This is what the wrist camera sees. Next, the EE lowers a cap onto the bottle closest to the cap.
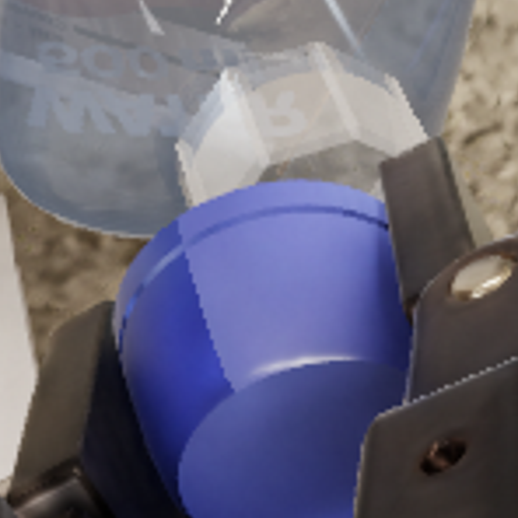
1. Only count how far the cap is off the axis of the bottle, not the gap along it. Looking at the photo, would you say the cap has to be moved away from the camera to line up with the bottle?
No
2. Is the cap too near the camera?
No
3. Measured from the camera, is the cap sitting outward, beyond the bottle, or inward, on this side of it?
Outward
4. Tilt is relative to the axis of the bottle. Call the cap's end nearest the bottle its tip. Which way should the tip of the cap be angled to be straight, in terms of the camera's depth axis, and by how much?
Away from the camera, 4°
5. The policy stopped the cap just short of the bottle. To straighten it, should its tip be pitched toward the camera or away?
Its tip should be pitched away from the camera.
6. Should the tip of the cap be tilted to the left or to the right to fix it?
The tip should be tilted to the left.
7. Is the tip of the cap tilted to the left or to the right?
The tip is tilted to the right.
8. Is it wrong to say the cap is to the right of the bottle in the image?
Yes
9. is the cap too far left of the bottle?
yes
